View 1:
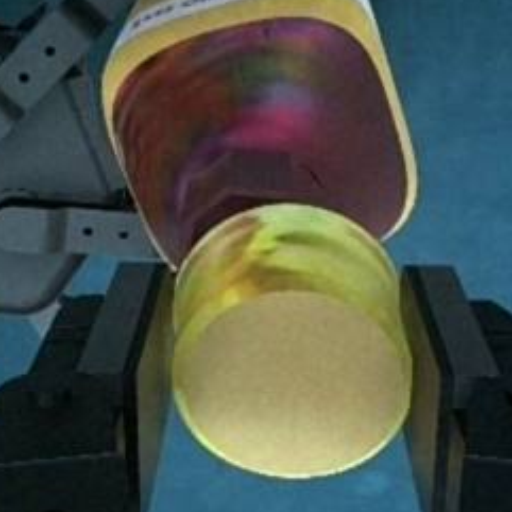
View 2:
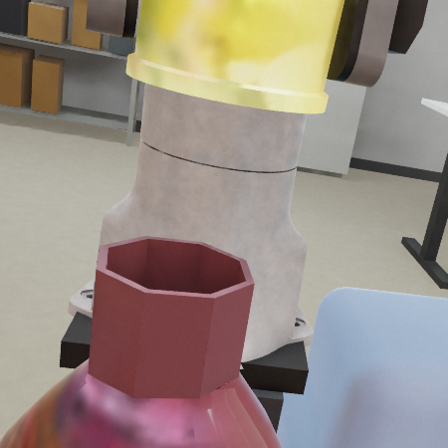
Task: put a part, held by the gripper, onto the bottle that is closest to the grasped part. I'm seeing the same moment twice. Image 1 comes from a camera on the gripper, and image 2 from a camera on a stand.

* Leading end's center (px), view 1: [287, 305]
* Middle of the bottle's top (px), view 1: [252, 258]
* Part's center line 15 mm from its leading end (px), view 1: [289, 356]
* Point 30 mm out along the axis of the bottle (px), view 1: [247, 346]
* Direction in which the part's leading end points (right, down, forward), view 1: [-0.03, -0.40, 0.92]
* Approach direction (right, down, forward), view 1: [-0.02, -0.41, 0.91]
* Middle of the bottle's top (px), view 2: [176, 263]
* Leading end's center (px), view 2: [228, 93]
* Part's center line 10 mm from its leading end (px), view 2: [238, 32]
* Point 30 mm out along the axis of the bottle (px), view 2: [199, 88]
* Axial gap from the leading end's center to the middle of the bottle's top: 29.1 mm
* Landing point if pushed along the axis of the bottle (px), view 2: [205, 252]
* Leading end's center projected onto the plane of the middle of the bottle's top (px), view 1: [287, 224]

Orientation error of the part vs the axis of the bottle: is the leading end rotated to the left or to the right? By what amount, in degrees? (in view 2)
0.5° left

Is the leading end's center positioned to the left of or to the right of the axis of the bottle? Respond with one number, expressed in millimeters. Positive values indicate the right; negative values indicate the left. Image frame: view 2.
+4.7

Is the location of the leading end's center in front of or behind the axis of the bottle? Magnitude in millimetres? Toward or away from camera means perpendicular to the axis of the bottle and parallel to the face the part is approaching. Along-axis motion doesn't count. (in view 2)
7.4 mm behind

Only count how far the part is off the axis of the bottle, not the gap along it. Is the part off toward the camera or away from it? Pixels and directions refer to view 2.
away

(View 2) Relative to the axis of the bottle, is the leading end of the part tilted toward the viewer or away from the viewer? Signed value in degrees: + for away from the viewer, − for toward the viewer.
-0.9

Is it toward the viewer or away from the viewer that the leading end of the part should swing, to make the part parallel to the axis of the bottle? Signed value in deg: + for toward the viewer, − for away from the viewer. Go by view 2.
-0.9
